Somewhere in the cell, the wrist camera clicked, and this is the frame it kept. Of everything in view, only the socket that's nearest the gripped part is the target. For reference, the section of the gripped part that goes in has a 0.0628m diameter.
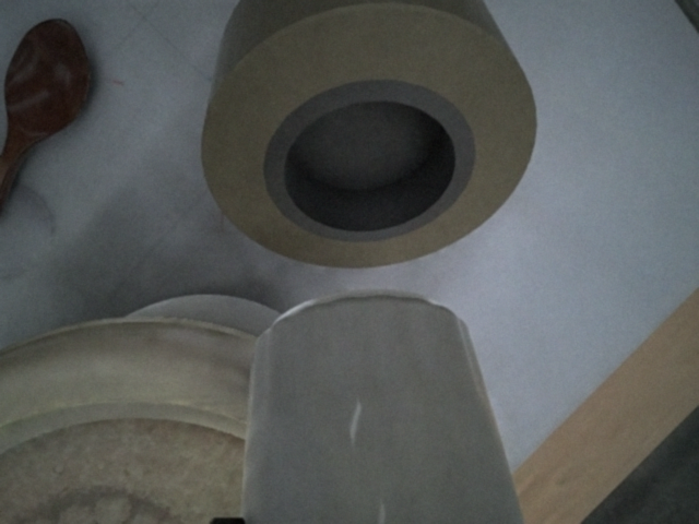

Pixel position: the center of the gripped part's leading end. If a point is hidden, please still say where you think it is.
[360, 337]

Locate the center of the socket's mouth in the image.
[369, 176]

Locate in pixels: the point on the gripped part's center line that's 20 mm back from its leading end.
[367, 404]

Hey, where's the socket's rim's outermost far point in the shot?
[374, 231]

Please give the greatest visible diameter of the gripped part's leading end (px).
188

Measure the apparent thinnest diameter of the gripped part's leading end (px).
83

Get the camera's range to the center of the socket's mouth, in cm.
17.0 cm

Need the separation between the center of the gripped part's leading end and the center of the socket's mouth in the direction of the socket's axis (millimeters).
67.1

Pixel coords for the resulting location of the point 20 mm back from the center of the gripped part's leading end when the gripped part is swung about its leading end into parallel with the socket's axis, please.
[366, 404]

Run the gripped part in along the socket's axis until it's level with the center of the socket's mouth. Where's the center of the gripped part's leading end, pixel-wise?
[344, 180]

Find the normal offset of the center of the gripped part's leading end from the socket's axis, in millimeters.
9.7
